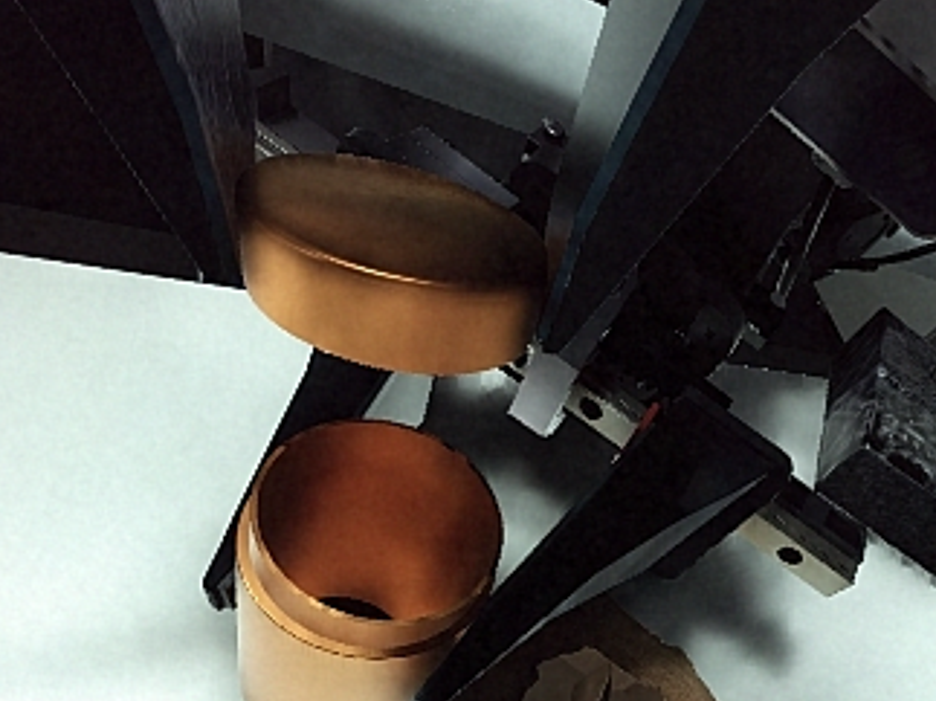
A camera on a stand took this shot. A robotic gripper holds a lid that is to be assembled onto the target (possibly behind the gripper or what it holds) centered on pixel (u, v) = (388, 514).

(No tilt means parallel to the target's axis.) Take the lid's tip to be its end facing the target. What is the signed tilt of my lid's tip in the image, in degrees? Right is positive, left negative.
9°
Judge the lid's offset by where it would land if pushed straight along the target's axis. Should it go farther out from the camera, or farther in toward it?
Farther in toward the camera, 21.4 mm.
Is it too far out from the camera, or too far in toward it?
Too far out from the camera, 21.4 mm.
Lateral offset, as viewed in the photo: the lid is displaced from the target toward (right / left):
Left
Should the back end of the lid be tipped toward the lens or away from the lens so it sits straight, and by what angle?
Toward the lens, 13°
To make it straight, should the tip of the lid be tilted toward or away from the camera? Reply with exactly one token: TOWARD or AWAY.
AWAY
